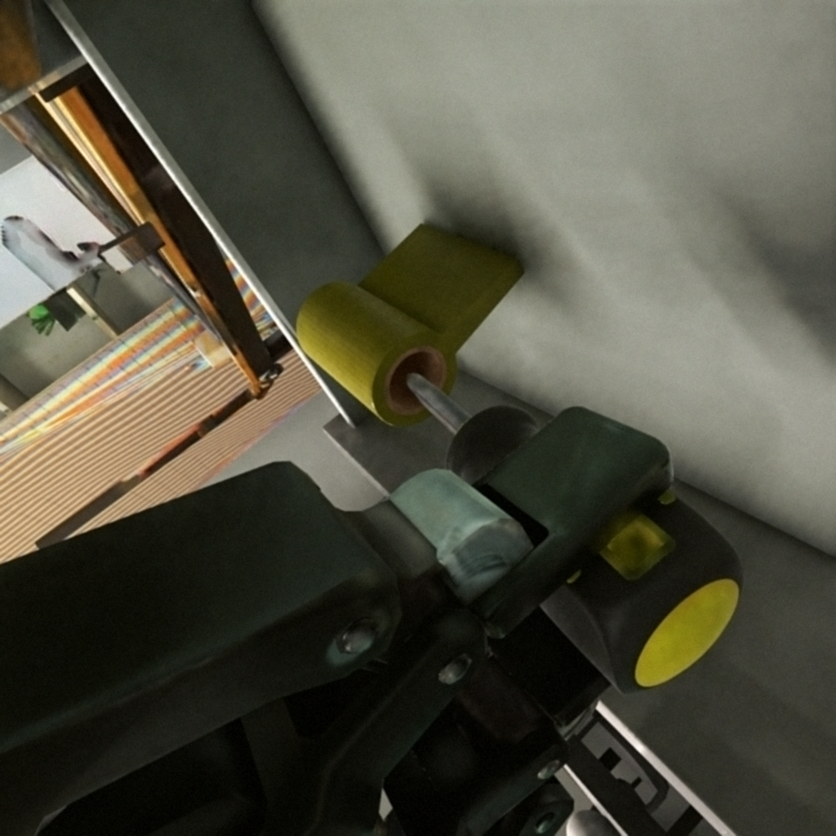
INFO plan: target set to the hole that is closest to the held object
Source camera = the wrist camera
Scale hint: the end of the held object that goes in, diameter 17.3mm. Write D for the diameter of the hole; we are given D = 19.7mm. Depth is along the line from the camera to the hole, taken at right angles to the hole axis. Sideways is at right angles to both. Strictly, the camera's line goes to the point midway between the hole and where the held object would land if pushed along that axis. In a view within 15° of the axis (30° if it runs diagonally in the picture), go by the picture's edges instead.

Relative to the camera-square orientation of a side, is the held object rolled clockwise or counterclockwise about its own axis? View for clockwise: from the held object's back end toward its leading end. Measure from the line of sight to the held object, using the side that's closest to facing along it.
clockwise
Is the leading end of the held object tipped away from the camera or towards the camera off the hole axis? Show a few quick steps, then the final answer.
Leading end at [408, 375]
50 mm back along its center line: [507, 468]
If it were straight, that would be at [528, 462]
The difference has a component of 11.8 px towards the camera
At about 2.57 px/mm, that's 11.8 / 2.57 = 4.6 mm
Its back end leans asin(4.6 / 50) = 5° that way, so its leading end points away from the camera
So: away
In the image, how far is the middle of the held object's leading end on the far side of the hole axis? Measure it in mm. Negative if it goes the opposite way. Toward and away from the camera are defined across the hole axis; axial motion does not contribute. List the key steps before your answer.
Leading end at [408, 375], hole at [416, 381]
Gap along the axis ≈ 8.4 mm
Pushed straight in, it lands at [392, 364]
Its miss has a component of 28.8 px towards the camera
Scale that way ≈ 2.47 px/mm
Offset = 28.8 / 2.47 = 11.7 mm
So: -11.7
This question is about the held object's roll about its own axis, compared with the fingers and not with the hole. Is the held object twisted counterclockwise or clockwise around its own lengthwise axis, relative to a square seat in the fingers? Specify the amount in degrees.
counterclockwise, 10 deg
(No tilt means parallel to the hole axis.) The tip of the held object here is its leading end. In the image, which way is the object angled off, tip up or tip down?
Tip up
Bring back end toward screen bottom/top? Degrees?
Toward screen top, 4°
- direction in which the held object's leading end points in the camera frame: [-0.45, -0.46, 0.76]
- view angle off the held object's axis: 37 deg
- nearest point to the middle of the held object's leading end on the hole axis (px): [431, 392]
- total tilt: 7 deg
